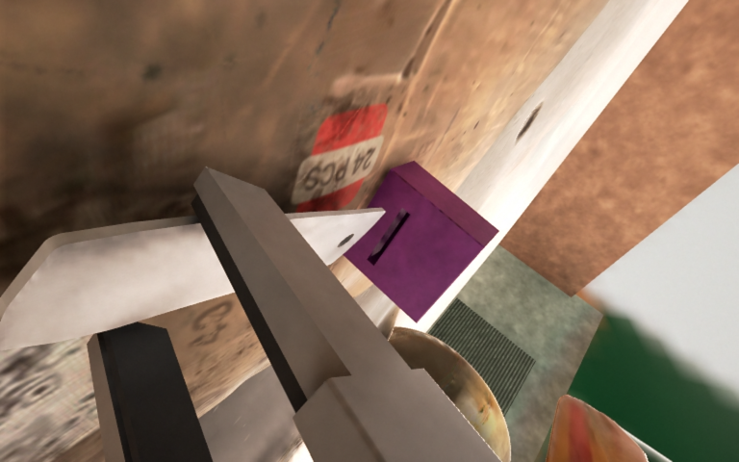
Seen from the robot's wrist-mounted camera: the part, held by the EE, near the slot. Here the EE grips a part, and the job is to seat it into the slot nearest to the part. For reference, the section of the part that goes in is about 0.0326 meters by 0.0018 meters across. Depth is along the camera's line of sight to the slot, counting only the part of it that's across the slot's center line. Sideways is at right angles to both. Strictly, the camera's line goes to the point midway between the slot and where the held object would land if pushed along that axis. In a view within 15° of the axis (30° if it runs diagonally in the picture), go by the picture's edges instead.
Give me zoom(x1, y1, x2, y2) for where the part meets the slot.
zoom(110, 22, 550, 462)
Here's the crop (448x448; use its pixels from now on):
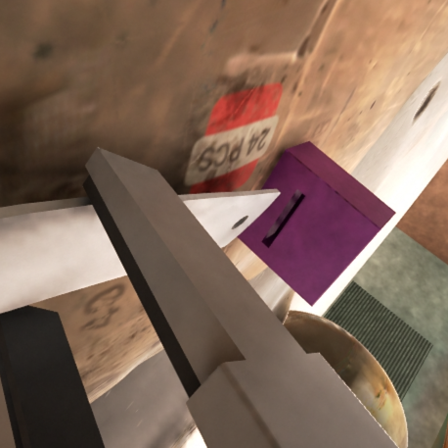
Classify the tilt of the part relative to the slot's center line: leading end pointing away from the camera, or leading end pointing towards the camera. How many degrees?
away, 16 degrees
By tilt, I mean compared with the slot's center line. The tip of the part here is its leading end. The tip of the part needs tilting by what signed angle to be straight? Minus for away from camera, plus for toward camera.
+16°
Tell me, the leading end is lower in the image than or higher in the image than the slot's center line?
higher
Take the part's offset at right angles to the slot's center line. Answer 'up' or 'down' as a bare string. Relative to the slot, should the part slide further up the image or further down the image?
down
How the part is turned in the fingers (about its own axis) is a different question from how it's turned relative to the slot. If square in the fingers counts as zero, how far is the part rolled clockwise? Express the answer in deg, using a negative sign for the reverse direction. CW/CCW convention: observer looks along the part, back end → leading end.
7
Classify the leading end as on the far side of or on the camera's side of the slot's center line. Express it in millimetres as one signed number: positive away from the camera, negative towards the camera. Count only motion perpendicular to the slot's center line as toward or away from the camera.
-9
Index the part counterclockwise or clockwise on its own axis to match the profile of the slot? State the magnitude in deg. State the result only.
counterclockwise, 8 degrees
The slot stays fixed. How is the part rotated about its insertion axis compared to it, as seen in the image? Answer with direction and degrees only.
clockwise 8 degrees
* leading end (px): (253, 218)
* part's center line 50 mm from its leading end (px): (187, 230)
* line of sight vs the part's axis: 23 degrees
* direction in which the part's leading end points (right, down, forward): [0.36, -0.06, 0.93]
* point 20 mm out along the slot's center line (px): (260, 233)
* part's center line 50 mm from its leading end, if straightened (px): (165, 267)
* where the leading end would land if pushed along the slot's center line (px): (288, 198)
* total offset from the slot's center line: 11 mm
